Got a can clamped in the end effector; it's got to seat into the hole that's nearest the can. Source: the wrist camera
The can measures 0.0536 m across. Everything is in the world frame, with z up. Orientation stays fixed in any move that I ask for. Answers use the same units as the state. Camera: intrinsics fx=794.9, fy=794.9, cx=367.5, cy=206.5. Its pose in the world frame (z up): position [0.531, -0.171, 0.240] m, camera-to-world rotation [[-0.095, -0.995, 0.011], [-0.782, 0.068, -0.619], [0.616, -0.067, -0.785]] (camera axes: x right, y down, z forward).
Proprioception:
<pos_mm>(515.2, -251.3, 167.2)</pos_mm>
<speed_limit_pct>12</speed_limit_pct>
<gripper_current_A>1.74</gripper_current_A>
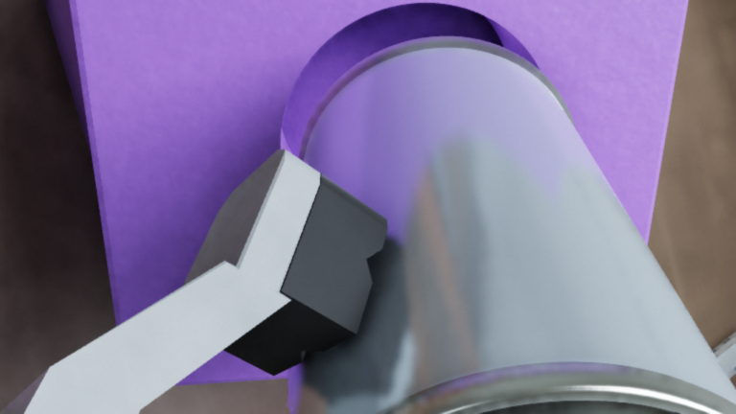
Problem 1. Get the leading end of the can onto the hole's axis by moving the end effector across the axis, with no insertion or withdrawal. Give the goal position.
(514.7, -251.0, 166.7)

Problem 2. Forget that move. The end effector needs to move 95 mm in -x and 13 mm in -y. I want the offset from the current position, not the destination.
(-95.0, -13.0, 0.0)

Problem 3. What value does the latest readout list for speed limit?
12%
